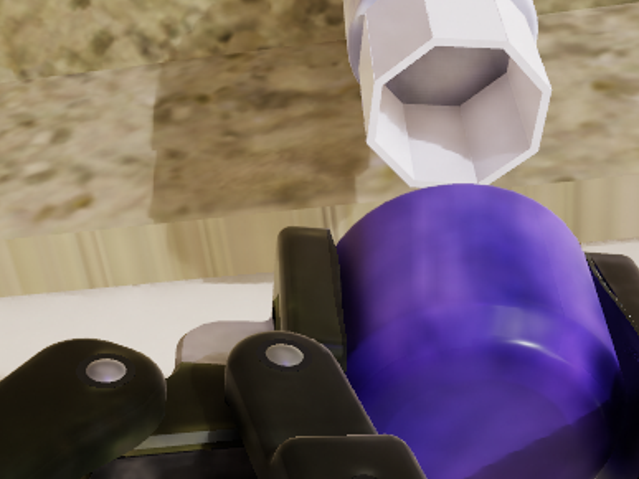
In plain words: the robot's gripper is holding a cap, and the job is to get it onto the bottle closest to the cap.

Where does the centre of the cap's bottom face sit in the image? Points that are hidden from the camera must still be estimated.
(450, 287)

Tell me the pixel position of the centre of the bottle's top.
(458, 116)

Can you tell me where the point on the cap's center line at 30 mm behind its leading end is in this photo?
(479, 442)

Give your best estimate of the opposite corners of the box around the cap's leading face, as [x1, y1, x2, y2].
[320, 177, 584, 383]

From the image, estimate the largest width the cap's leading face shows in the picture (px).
266 px

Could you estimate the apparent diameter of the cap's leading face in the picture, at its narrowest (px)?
203 px

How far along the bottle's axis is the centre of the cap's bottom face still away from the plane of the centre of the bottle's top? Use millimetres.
45.4 mm

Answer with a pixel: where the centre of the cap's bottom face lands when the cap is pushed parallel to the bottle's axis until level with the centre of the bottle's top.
(420, 119)
